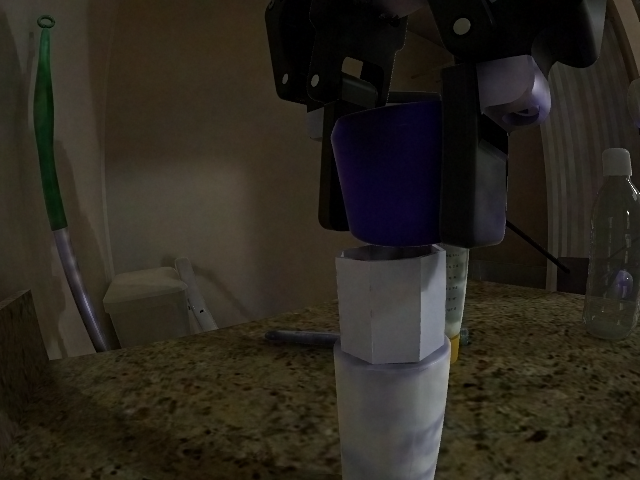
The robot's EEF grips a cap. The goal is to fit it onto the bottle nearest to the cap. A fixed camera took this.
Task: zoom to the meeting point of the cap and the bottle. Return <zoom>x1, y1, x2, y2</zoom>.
<zoom>230, 10, 550, 330</zoom>
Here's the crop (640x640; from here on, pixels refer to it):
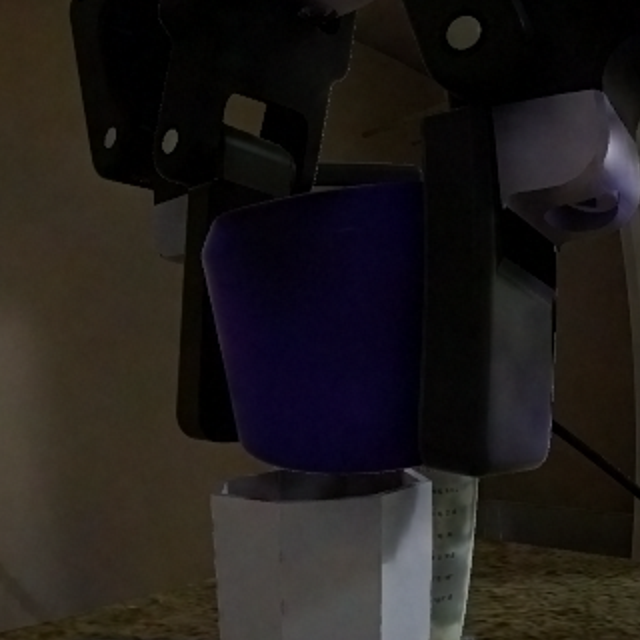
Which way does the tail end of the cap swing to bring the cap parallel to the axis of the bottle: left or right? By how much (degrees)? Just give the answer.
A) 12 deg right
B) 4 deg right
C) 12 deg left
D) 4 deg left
B
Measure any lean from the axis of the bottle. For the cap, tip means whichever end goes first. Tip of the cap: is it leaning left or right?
Right.
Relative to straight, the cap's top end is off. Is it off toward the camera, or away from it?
toward
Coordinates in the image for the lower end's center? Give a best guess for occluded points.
(372, 429)
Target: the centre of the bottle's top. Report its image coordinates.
(318, 480)
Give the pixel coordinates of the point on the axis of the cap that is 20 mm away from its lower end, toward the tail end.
(352, 282)
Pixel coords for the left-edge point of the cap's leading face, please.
(243, 445)
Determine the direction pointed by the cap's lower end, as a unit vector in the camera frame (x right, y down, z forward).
[0.20, 0.93, 0.31]
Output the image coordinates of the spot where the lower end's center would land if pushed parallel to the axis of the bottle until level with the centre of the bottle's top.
(374, 479)
